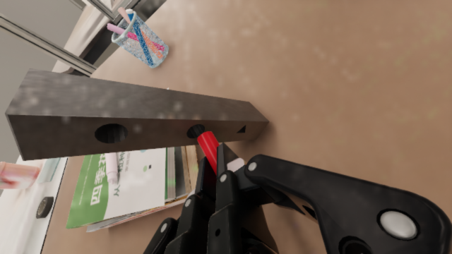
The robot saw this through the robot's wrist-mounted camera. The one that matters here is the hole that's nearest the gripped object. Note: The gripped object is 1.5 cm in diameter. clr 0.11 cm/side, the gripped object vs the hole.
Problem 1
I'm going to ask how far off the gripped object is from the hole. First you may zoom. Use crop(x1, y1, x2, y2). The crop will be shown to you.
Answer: crop(150, 100, 250, 200)
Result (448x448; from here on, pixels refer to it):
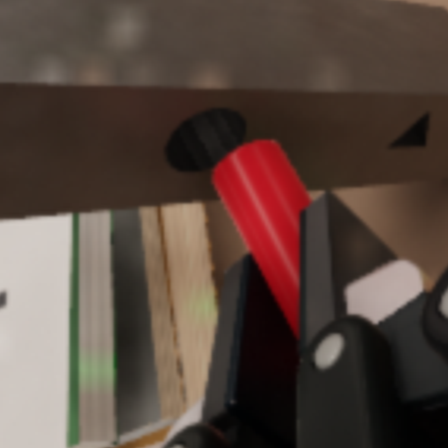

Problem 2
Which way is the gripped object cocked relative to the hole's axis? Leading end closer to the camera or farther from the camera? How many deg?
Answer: 11° closer

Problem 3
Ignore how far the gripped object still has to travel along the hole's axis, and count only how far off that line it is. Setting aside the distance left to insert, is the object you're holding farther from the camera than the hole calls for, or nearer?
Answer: Farther
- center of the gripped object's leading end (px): (244, 160)
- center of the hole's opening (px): (206, 141)
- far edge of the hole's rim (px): (220, 163)
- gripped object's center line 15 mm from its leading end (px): (279, 222)
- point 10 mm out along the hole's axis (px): (226, 176)
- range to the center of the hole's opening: 13.9 cm
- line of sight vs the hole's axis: 50°

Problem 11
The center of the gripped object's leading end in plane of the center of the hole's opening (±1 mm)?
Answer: no
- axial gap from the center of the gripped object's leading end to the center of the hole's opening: 6.5 mm
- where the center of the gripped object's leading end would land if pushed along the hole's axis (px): (231, 138)
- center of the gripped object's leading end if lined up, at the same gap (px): (219, 163)
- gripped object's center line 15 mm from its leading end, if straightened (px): (277, 215)
